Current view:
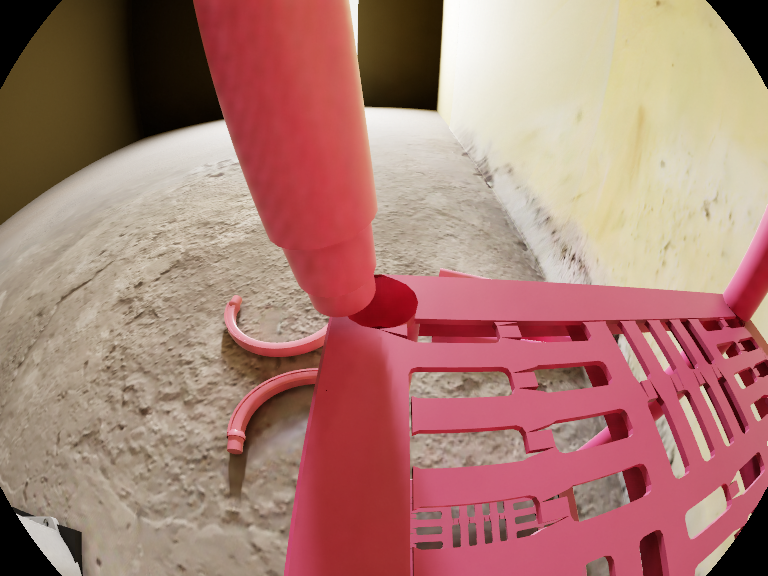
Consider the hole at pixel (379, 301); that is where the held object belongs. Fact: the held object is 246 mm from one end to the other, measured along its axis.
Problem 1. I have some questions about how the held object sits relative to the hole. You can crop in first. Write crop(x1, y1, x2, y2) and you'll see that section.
crop(160, 80, 550, 470)
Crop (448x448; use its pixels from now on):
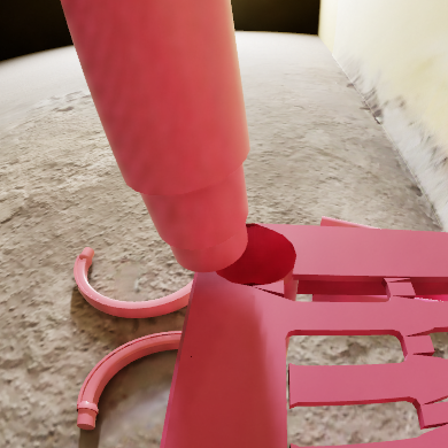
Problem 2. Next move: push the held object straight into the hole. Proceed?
No. Swing the held object's top 8° right and 7° away from the camera, pivoting on its bottom. Move the held object 10.1 mm right. Then slide it straight in.
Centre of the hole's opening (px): (252, 254)
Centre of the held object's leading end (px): (209, 242)
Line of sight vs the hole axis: 48°
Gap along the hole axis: 4.3 mm
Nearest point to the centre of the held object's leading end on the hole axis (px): (252, 240)
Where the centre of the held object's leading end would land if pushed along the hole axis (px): (210, 255)
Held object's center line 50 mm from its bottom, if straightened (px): (197, 11)
